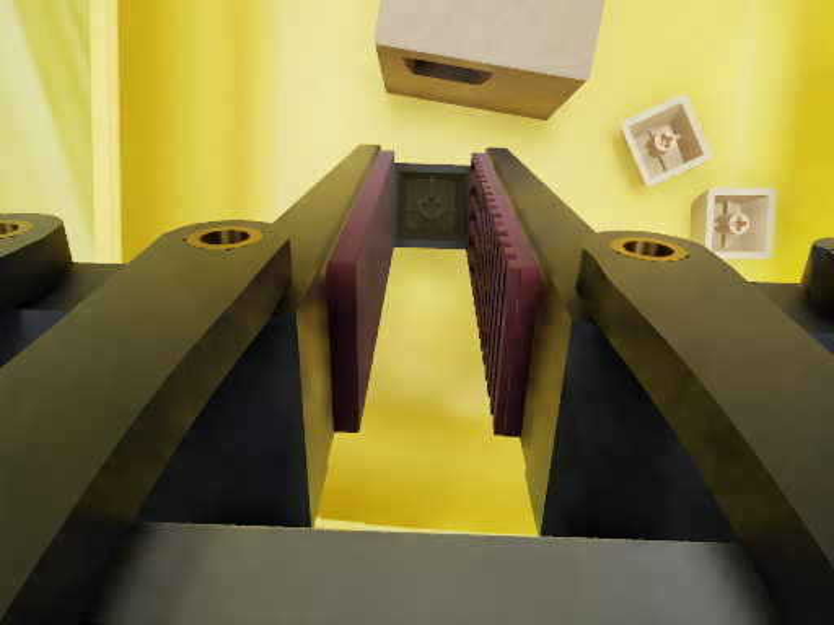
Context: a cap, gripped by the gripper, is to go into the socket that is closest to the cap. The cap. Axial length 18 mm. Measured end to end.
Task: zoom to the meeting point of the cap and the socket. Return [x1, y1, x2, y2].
[330, 40, 610, 320]
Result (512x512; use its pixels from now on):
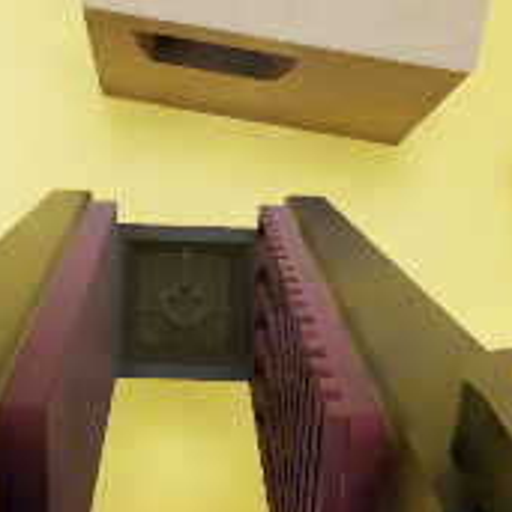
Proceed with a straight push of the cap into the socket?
Not yet. Tilt the cap's back end 8° left and 5° away from the camera, pivoting on its leading end. Shift the cap 1 mm away from the camera. Then guide it straight in.
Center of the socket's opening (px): (213, 58)
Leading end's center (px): (186, 232)
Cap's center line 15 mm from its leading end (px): (182, 356)
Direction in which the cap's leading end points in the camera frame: [0.03, -1.00, -0.03]
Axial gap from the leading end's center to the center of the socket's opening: 21 mm
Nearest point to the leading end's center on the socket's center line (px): (184, 232)
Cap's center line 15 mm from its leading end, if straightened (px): (165, 355)
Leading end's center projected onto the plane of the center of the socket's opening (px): (216, 57)
